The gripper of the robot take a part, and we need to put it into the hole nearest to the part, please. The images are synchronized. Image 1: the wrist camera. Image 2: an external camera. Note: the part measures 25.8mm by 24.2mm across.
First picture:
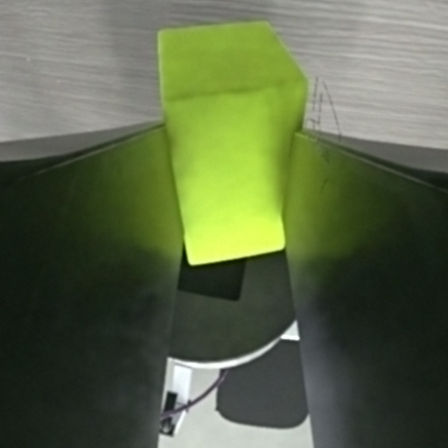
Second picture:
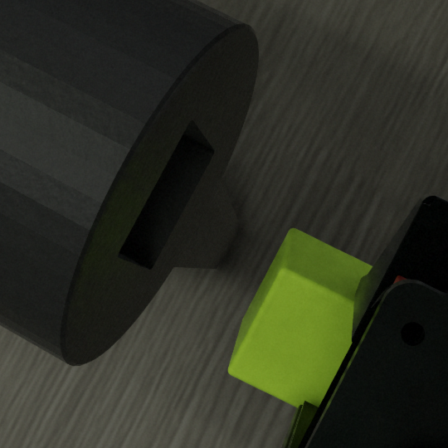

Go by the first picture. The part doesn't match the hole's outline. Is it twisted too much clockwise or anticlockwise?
anticlockwise

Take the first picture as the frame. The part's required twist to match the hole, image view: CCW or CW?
CW

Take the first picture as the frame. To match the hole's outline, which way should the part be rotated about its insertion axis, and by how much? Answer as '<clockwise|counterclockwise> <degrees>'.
clockwise 22

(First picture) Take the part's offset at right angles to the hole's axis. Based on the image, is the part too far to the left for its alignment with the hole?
No

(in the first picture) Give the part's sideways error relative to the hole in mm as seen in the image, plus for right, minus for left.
+8.5 mm

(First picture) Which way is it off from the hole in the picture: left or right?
Right

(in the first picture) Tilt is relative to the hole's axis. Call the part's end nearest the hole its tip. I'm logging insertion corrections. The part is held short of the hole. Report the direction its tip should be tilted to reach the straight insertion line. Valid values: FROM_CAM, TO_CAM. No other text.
FROM_CAM

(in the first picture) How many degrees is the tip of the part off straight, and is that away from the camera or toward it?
11°, toward the camera

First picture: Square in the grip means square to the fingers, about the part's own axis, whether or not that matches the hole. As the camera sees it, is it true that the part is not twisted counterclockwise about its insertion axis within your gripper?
No
